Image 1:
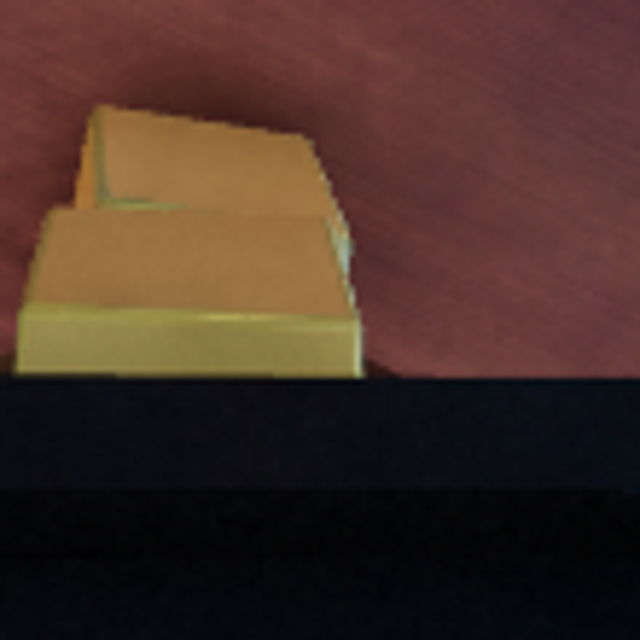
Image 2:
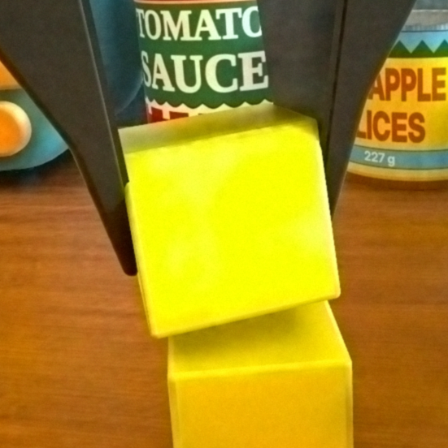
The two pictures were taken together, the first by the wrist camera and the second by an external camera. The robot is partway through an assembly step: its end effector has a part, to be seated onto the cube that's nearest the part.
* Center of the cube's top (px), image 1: (202,356)
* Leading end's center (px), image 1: (183,357)
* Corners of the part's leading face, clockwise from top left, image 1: (43,204), (331,213), (328,516), (29,506)
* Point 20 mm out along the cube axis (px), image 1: (222,467)
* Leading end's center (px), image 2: (232,290)
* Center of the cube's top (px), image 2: (252,323)
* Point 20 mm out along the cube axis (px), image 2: (246,214)
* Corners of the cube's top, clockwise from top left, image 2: (167,292), (321,280), (354,361), (166,377)
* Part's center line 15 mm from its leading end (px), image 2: (218,206)
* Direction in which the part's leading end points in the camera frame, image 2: [0.15, 0.97, 0.18]
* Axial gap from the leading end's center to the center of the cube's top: 5.4 mm
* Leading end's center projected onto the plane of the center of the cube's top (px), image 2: (233,319)
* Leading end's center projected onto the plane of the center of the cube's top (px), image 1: (179,330)
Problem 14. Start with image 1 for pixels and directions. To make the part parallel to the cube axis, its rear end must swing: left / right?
Right
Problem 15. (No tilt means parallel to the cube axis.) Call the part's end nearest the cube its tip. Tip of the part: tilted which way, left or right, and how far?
3° to the right
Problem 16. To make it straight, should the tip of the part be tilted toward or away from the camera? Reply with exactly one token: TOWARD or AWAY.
TOWARD
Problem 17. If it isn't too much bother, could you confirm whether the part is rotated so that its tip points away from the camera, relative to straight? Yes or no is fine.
Yes
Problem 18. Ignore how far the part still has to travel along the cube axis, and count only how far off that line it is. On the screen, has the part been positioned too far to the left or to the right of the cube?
It has been positioned too far to the left.
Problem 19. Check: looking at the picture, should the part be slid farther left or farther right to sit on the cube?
Farther right
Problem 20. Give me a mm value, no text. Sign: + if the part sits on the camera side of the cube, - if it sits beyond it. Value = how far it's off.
3.1
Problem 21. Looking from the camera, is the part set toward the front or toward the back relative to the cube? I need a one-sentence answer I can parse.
It is set toward the front.
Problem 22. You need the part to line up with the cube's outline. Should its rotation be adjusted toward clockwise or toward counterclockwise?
It should be adjusted toward clockwise.
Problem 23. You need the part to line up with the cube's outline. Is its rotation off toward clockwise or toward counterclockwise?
It's off toward counterclockwise.
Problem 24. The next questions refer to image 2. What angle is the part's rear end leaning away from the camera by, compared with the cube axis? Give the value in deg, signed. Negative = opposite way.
5
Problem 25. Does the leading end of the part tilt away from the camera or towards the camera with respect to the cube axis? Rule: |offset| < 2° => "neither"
Towards
